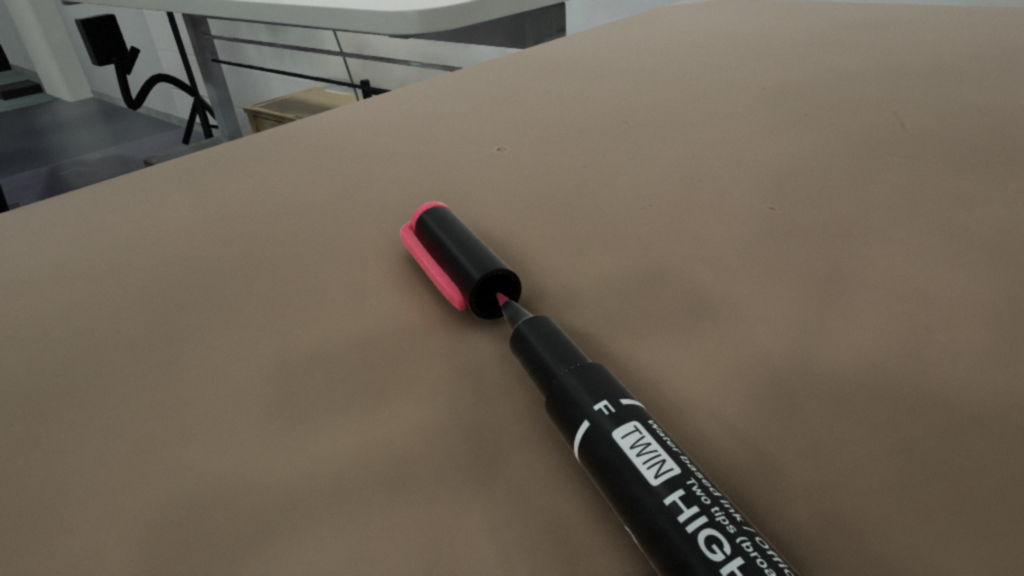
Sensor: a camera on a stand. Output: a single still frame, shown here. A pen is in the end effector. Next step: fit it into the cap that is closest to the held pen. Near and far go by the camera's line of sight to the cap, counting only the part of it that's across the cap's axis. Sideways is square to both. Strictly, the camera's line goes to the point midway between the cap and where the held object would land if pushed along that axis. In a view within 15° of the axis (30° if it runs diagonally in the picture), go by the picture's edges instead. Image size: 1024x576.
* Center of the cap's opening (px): x=496, y=295
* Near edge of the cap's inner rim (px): x=483, y=280
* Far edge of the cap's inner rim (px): x=508, y=308
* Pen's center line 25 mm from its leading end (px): x=560, y=370
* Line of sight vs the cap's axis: 38°
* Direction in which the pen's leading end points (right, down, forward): [-0.38, -0.43, 0.82]
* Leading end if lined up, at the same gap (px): x=501, y=301
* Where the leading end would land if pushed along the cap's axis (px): x=492, y=287
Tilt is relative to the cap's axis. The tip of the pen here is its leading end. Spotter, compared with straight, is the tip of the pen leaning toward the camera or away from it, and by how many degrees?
Away from the camera, 3°
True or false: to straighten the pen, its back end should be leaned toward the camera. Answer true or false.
false
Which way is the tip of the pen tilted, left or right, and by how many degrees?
Right, 2 degrees
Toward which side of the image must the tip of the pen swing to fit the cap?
Left
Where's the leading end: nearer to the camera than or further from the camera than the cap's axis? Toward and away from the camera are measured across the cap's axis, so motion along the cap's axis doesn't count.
Nearer
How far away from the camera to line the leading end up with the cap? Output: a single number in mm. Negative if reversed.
1.9
